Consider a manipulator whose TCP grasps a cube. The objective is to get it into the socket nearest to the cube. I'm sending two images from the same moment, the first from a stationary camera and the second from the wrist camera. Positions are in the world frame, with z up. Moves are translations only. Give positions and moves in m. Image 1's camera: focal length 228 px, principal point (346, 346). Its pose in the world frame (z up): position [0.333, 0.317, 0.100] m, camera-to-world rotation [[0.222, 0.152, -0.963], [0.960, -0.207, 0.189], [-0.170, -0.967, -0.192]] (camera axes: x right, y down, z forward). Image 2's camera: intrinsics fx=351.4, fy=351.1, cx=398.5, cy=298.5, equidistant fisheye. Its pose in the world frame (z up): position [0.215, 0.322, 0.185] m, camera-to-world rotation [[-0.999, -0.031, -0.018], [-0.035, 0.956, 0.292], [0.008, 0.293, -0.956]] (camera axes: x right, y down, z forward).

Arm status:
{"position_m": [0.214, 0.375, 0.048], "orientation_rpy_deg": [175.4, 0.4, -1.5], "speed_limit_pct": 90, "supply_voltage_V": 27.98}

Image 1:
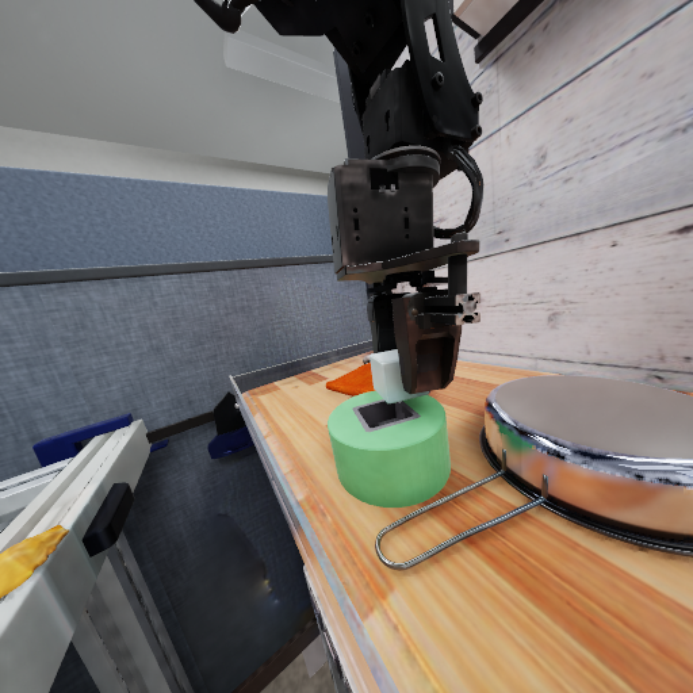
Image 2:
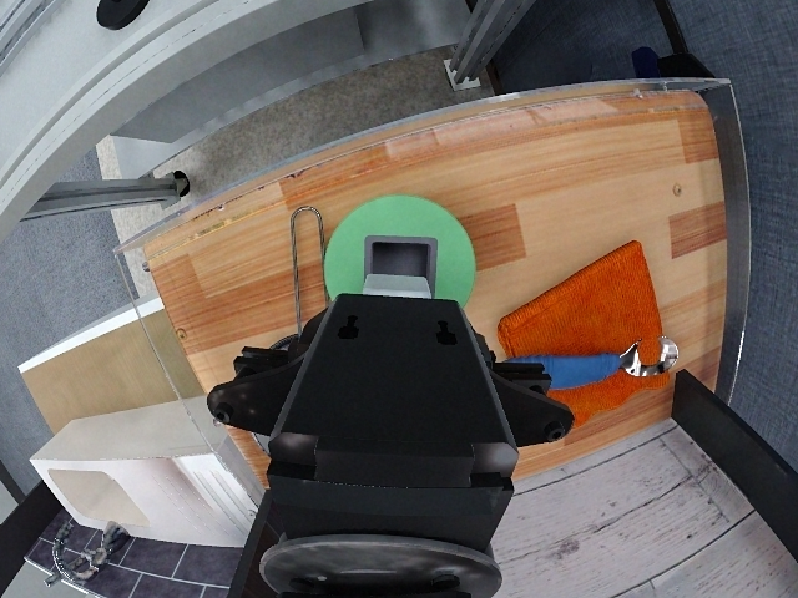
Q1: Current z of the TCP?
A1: 0.048

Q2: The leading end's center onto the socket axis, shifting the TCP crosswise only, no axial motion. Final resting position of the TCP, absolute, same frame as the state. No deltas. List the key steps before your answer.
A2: Now at [0.214, 0.375, 0.048]
Move by [-0.002, -0.011, 0.000]
x: 0.214 - 0.002 = 0.212
y: 0.375 - 0.011 = 0.364
z: 0.048 + 0.000 = 0.048
So: [0.212, 0.364, 0.048]
